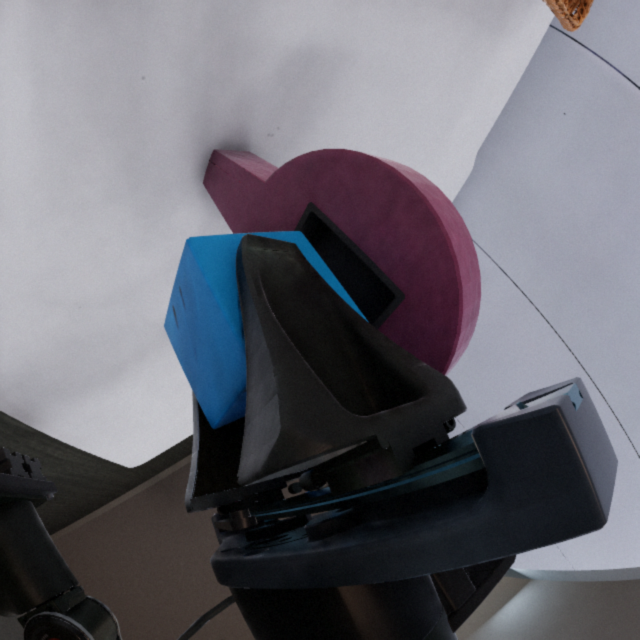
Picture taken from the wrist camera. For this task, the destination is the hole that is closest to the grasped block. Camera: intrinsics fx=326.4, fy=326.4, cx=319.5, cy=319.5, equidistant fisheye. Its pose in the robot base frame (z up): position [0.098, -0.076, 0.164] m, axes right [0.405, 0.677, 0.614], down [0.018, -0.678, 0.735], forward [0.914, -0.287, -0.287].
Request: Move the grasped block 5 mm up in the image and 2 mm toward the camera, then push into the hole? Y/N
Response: No. Swing the grasped block's back end 4° down in the image, pivoting on its leading end. Twist it 4° counterclockwise, as seen from its back end. Then make that move, and guide it straight in.

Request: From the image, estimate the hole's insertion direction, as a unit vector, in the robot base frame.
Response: [0.91, 0.42, 0.00]

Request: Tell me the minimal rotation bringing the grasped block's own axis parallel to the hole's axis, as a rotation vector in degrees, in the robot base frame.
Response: [-2, 4, 1]

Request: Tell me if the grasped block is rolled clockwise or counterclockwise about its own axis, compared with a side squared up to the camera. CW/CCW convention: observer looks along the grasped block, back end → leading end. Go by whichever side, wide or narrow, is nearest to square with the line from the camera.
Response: Counterclockwise

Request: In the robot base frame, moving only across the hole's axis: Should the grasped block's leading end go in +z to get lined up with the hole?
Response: No

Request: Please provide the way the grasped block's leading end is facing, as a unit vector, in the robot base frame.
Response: [0.91, 0.41, 0.07]

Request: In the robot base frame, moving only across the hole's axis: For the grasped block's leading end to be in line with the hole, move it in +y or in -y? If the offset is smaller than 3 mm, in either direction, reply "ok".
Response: +y
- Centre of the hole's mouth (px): (321, 294)
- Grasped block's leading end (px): (304, 313)
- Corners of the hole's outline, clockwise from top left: (311, 210), (396, 296), (330, 371), (267, 293)
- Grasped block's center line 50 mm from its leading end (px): (196, 342)
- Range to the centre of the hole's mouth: 14.5 cm
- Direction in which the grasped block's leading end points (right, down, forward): [0.69, -0.21, 0.69]
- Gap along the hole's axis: 11 mm
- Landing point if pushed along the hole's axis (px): (321, 306)
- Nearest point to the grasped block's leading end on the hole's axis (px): (303, 300)
